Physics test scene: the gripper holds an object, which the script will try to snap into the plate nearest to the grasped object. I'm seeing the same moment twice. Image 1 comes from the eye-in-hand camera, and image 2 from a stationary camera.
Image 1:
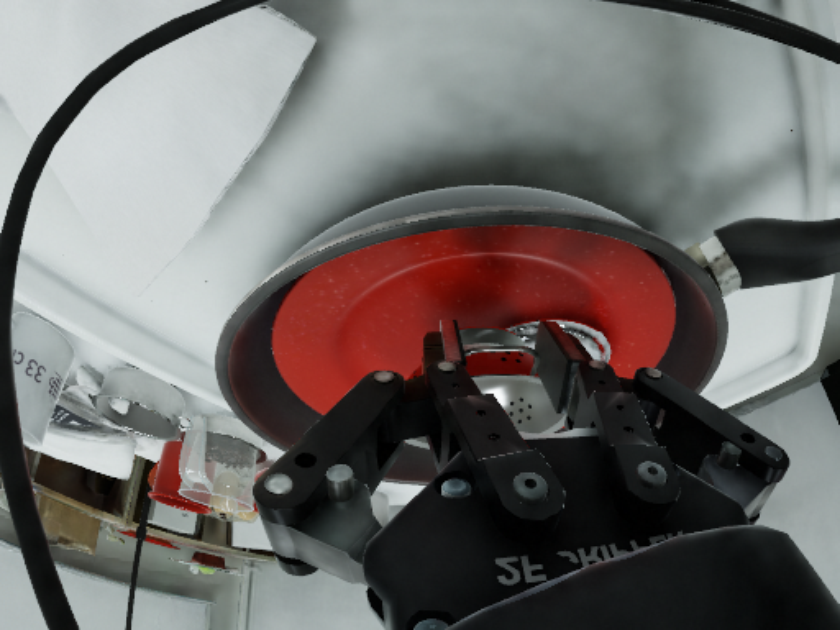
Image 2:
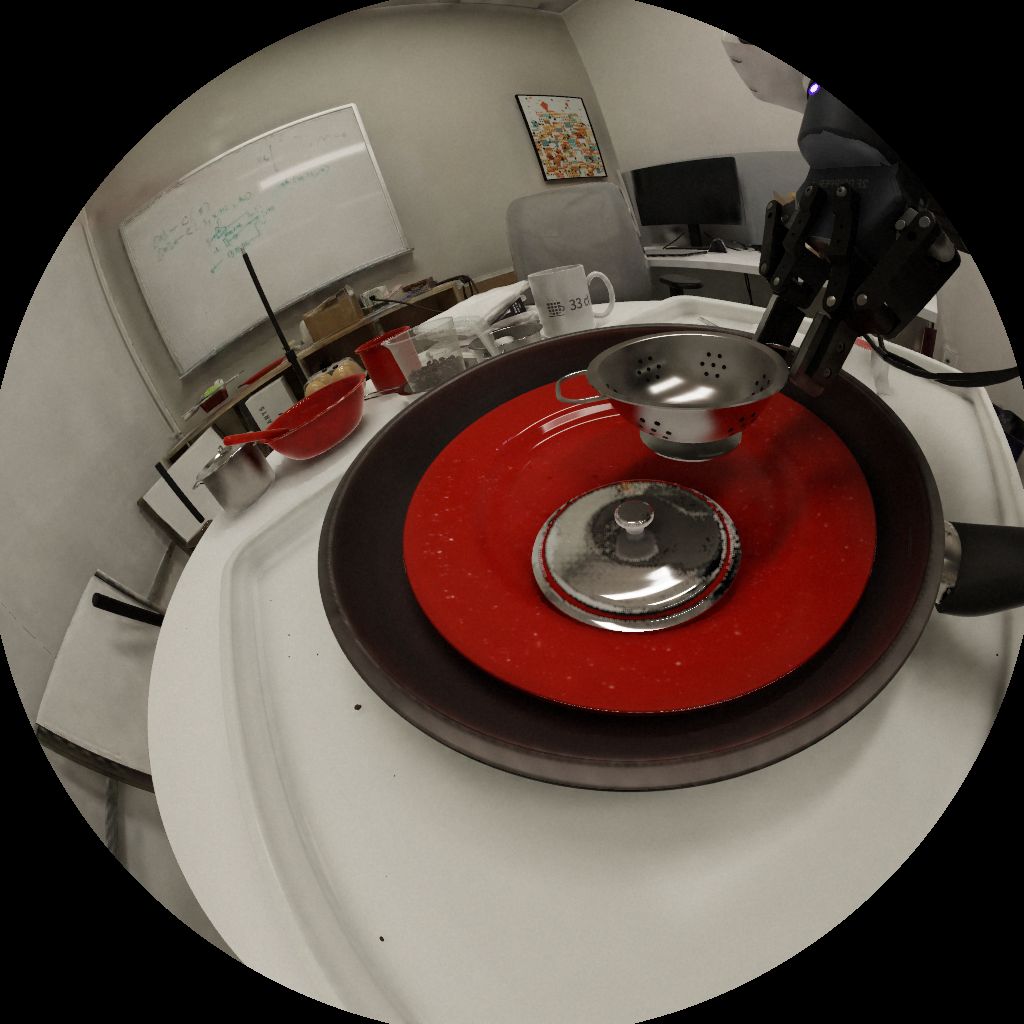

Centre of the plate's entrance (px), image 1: [478, 373]
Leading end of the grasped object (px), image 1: [475, 354]
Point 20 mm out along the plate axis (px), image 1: [481, 401]
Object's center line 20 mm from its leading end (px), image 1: [478, 386]
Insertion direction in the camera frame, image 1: [0.00, -0.78, 0.62]
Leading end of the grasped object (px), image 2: [690, 430]
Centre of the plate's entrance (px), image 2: [636, 456]
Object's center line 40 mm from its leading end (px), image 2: [686, 360]
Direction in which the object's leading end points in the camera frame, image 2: [0.30, 0.72, 0.62]
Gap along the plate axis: 6.7 mm
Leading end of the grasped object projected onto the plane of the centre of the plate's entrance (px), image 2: [690, 441]
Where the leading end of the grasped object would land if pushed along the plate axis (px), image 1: [474, 344]

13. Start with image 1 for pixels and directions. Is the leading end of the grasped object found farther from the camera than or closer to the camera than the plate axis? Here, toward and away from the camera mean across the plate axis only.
Closer

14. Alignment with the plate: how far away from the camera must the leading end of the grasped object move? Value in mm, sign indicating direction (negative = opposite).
33.1

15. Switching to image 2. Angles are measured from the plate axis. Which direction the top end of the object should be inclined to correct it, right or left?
It should be inclined to the right.

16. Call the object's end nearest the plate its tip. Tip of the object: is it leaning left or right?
Right.
